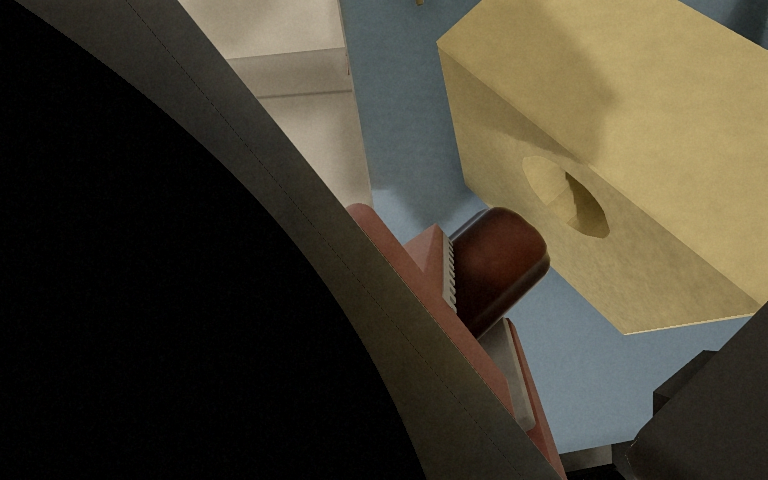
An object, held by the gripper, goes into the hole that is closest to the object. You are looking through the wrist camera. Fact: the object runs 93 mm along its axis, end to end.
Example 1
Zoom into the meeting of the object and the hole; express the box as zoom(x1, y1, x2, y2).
zoom(420, 130, 650, 360)
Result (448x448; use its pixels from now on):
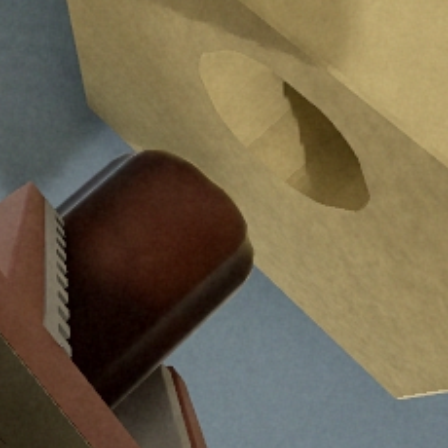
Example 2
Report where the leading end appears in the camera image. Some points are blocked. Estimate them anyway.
(199, 200)
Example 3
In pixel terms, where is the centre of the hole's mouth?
(278, 131)
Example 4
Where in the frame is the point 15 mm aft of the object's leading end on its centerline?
(127, 265)
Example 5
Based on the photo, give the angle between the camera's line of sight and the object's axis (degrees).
65.6
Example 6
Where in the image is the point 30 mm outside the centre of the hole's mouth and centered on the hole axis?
(124, 267)
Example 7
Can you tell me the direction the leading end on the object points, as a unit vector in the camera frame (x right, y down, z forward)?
[0.76, -0.63, 0.17]
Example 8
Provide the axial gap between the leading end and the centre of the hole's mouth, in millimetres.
14.8
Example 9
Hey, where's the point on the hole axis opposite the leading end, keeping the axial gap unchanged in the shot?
(202, 198)
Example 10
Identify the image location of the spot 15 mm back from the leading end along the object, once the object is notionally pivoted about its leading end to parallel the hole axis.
(124, 267)
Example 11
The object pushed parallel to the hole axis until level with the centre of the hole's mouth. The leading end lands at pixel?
(274, 134)
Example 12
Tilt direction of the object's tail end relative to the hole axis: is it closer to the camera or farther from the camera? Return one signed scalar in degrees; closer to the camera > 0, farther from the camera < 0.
11.4
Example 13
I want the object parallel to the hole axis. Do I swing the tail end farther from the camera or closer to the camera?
farther
